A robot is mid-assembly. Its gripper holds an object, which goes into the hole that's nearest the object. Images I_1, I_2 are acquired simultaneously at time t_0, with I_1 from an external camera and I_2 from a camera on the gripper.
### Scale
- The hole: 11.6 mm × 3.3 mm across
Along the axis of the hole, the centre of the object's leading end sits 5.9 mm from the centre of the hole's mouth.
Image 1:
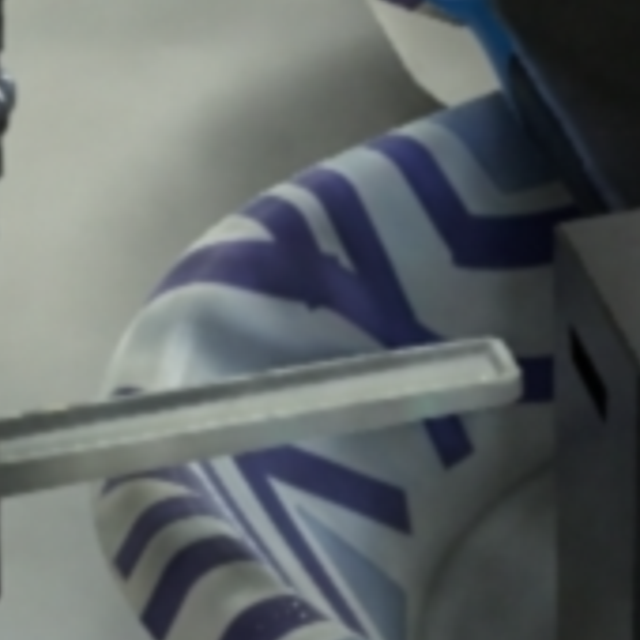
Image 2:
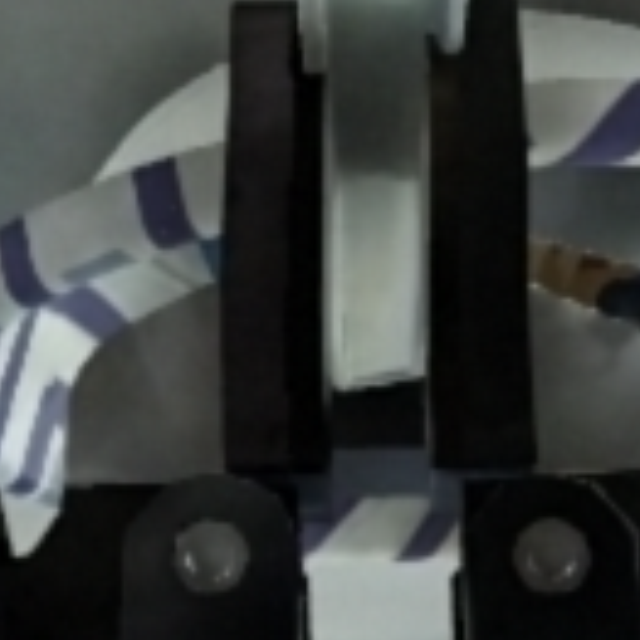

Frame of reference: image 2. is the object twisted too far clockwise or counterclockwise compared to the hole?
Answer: counterclockwise
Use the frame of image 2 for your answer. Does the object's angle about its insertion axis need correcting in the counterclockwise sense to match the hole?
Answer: No.
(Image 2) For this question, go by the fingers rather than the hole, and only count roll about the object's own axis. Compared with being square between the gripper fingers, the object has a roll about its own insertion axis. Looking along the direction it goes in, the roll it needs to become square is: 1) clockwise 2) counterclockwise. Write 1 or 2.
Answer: 1
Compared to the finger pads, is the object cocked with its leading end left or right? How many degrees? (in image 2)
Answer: 1 degree right
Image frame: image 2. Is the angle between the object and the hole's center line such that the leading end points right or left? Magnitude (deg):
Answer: 1 degree left
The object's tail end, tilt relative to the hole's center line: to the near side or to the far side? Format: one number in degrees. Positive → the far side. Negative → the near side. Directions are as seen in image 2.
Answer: +2
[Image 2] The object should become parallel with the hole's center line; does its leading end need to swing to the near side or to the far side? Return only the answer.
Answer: Far side
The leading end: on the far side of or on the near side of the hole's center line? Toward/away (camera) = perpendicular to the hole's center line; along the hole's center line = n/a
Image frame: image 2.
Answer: Near side
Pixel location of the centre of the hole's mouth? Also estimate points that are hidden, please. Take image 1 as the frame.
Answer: [588, 373]
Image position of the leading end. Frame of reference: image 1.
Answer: [512, 367]
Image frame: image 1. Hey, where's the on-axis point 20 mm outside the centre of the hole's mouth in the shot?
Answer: [335, 414]
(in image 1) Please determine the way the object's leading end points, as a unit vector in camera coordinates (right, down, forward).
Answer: [0.97, -0.17, -0.15]
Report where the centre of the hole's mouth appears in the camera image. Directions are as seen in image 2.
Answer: [379, 381]
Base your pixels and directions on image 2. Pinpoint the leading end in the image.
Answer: [380, 375]
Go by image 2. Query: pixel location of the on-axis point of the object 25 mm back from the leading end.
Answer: [379, 269]
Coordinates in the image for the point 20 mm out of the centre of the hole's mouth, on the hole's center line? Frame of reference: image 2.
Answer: [376, 309]
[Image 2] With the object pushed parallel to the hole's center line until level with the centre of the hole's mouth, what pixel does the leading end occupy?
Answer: [380, 394]
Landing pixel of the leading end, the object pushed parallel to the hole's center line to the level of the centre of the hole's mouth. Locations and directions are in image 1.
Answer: [587, 355]
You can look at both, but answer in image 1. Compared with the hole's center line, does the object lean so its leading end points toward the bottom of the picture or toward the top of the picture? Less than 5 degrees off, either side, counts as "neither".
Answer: neither
